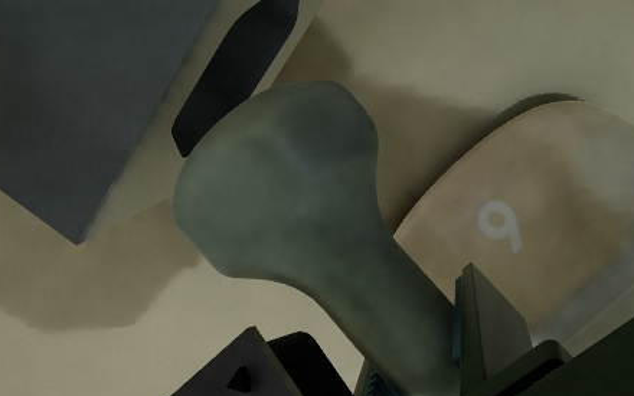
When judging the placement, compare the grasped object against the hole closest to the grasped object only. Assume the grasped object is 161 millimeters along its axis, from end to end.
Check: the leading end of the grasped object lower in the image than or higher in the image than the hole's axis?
Lower
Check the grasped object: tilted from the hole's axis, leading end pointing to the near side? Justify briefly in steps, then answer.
If it were straight, the grasped object would be seen about 78° from end-on
It's seen about 76° from end-on
Its rear end leans 78 - 76 = 2° to the near side, so its leading end points to the far side
Answer: No
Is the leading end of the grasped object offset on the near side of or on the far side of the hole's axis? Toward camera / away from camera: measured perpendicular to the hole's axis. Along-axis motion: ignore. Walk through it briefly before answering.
Leading end at [229, 127], hole at [239, 71]
Gap along the axis ≈ 10.2 mm
Pushed straight in, it lands at [196, 102]
Its miss has a component of 16.4 px to the near side
Scale that way ≈ 1.01 px/mm
Offset = 16.4 / 1.01 = 16.2 mm
Answer: Near side
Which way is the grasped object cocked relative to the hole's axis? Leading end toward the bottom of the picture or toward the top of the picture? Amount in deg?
11 deg up
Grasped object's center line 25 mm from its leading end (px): [294, 201]
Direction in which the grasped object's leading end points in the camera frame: [-0.66, -0.75, -0.07]
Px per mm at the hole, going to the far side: 0.9
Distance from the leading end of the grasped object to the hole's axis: 21.0 mm
